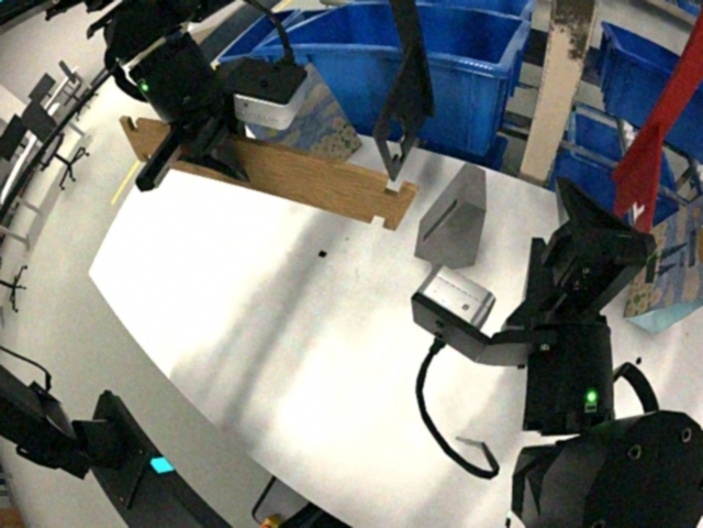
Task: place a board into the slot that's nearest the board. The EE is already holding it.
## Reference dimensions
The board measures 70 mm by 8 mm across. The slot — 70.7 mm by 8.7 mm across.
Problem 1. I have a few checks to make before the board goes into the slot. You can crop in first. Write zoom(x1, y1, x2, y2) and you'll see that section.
zoom(210, 80, 540, 410)
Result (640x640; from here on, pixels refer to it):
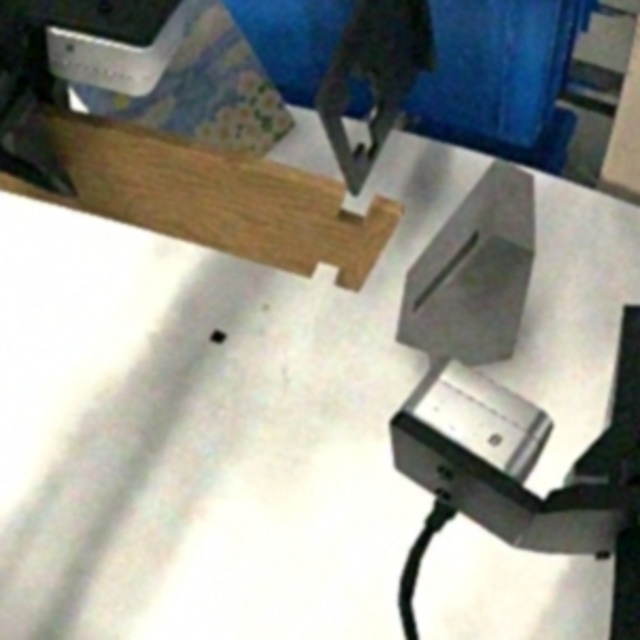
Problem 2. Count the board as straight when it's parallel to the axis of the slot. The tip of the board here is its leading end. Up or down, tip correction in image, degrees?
Down 2.5°
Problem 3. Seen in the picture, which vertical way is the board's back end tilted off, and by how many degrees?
Down, 2.5°
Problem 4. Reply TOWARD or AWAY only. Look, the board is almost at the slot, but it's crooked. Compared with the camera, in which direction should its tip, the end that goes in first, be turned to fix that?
AWAY
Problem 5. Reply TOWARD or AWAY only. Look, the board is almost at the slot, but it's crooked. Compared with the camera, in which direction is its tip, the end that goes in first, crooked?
TOWARD
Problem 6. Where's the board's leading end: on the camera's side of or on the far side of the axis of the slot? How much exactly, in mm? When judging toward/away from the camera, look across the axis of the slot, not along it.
Unclear from this view: somewhere between 7.0 mm to the camera's side and 8.0 mm to the far side. I'd look again from closer, or from another side.
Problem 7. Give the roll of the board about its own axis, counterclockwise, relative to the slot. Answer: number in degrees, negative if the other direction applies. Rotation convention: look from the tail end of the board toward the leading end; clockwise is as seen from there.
-1.0
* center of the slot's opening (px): (443,274)
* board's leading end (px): (380,252)
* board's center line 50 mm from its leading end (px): (280,220)
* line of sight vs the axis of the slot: 72.0 deg
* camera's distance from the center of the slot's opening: 30.0 cm
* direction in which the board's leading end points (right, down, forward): [0.96, 0.29, 0.04]
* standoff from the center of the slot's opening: 32.9 mm
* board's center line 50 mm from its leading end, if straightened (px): (281,216)
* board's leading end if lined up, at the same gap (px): (381,250)
